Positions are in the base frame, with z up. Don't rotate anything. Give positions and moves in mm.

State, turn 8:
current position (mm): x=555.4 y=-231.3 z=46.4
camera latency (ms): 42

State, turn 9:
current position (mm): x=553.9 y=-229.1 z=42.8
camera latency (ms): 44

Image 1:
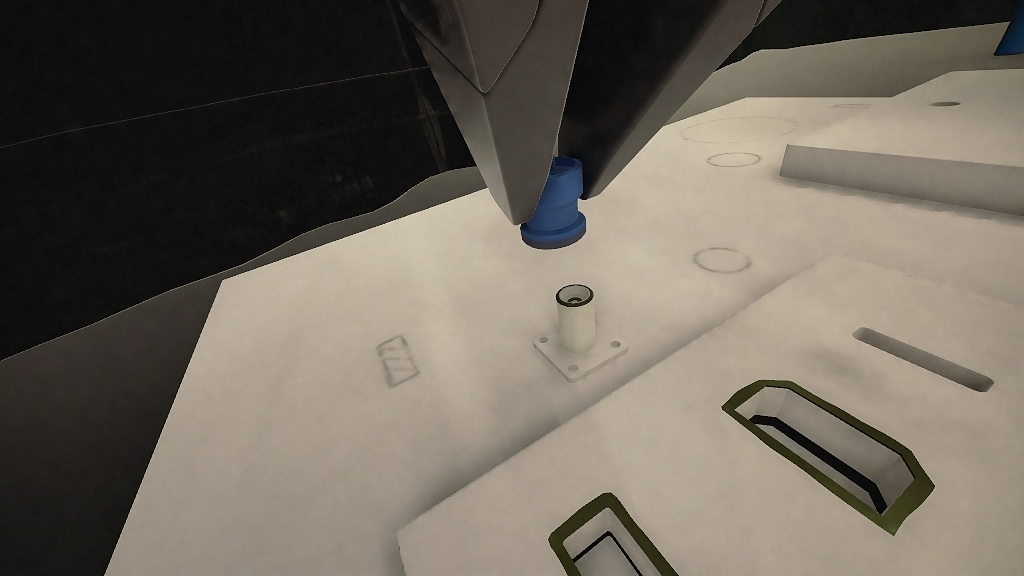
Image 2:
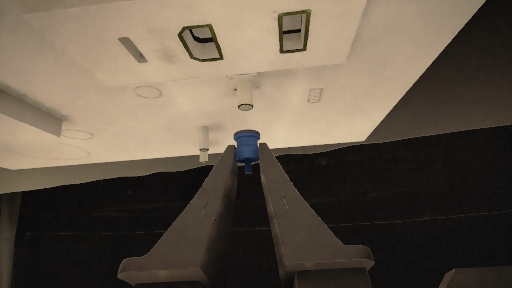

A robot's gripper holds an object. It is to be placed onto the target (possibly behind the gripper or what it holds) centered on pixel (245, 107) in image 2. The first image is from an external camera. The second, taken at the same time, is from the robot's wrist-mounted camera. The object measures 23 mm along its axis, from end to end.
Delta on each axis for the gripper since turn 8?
x=-1.5 y=2.2 z=-3.6
